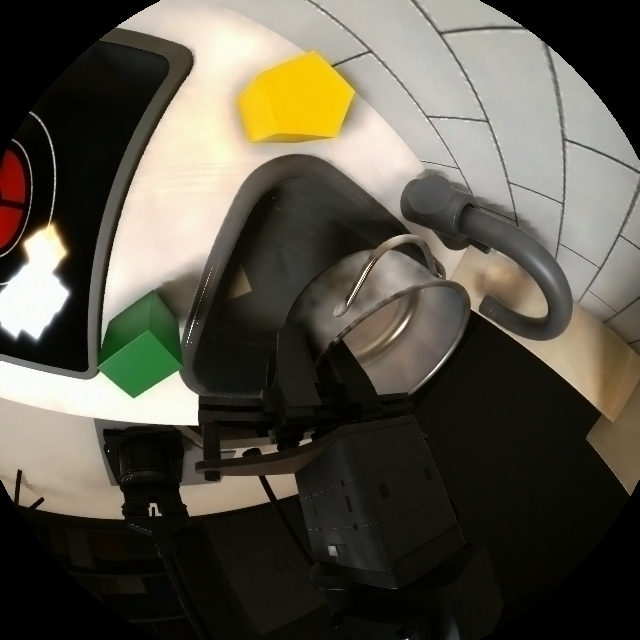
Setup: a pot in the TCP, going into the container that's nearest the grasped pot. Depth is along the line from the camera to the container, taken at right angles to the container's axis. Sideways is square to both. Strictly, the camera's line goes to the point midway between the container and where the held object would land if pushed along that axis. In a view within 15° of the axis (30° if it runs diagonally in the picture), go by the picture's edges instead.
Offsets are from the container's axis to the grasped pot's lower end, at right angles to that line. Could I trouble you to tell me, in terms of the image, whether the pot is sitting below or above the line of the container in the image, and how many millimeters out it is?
Above, 7.8 mm
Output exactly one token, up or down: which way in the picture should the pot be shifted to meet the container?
down
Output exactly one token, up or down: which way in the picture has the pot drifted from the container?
up
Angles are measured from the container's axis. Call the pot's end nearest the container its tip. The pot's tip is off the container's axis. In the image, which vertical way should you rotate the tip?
Down
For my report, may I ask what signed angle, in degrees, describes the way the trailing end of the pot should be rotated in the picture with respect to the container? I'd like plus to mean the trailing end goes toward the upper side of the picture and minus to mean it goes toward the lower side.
+8°
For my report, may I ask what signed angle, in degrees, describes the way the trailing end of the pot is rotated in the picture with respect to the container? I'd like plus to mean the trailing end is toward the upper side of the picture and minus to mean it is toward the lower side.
-8°
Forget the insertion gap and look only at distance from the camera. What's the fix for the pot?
Move it away from the camera.
